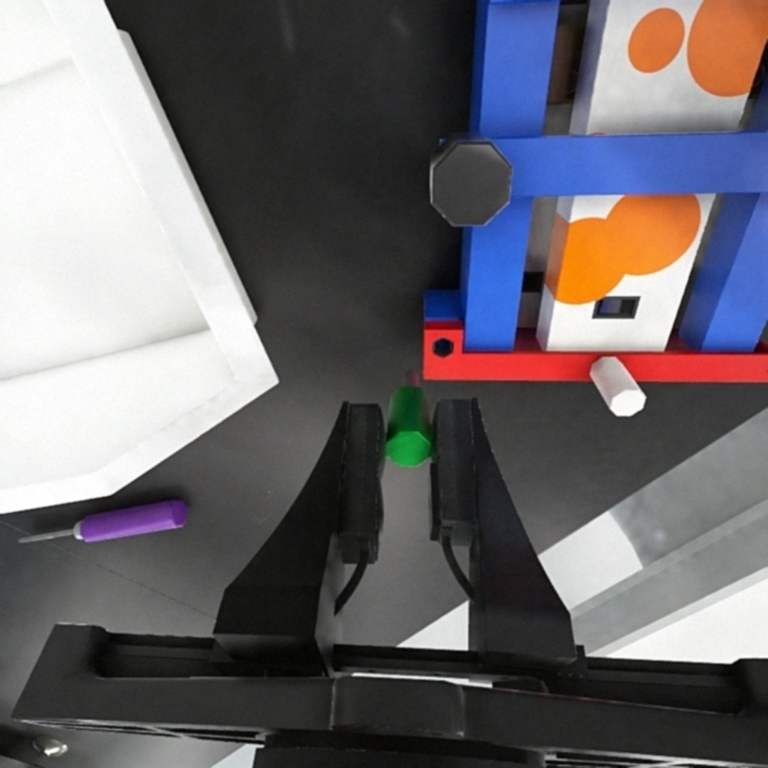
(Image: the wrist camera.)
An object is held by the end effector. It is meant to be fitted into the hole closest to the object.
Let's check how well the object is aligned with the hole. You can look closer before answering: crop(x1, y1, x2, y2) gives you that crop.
crop(320, 300, 450, 430)
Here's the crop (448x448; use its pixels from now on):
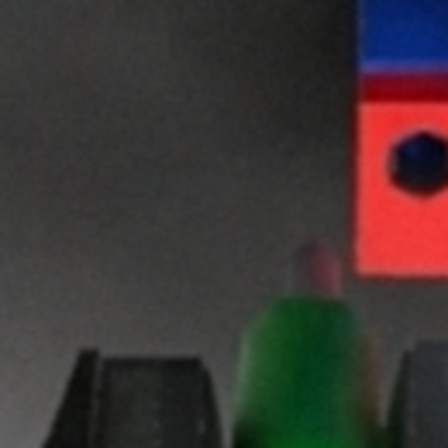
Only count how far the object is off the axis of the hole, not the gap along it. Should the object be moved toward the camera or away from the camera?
toward the camera
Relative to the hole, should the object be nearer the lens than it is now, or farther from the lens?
Nearer
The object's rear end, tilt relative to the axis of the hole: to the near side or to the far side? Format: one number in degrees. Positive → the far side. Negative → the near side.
-3.8
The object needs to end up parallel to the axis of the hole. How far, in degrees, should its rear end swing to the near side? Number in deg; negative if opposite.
-3.8
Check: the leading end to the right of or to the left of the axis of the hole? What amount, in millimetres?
Left, 13.3 mm
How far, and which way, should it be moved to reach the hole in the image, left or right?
13.3 mm right
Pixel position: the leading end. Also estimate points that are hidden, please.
[313, 249]
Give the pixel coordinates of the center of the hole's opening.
[423, 163]
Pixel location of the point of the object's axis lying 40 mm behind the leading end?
[306, 436]
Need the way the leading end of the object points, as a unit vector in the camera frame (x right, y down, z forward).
[0.07, -0.48, 0.88]
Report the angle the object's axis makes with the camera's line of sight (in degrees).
26.9 degrees
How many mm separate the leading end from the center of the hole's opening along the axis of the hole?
11.9 mm
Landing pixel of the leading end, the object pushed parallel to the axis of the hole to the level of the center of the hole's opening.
[316, 200]
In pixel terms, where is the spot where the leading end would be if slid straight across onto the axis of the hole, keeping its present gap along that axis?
[427, 210]
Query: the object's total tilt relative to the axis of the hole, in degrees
3.8 degrees
